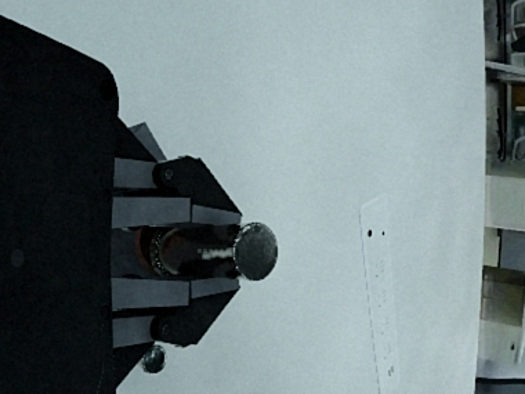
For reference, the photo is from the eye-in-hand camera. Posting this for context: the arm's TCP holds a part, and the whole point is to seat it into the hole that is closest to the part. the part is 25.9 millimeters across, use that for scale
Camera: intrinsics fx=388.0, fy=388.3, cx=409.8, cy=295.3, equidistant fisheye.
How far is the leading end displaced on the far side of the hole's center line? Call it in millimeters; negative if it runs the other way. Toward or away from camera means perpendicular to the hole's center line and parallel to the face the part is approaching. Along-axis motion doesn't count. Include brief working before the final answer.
Leading end at [173, 251], hole at [164, 239]
Gap along the axis ≈ 3.6 mm
Pushed straight in, it lands at [169, 250]
Its miss has a component of 6.0 px away from the camera
Scale that way ≈ 1.74 px/mm
Offset = 6.0 / 1.74 = 3.4 mm
Answer: 3.4

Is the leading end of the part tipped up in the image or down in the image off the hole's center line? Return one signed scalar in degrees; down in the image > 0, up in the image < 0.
4

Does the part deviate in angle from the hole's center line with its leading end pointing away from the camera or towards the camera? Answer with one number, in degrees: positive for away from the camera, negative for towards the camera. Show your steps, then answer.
If it were straight, the part would be seen about 33° from end-on
It's seen about 26° from end-on
Its tail end leans 33 - 26 = 7° towards the camera, so its leading end points away from the camera
Answer: 7

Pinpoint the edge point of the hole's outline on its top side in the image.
[170, 209]

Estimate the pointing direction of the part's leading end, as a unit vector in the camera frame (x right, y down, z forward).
[-0.87, -0.09, 0.48]
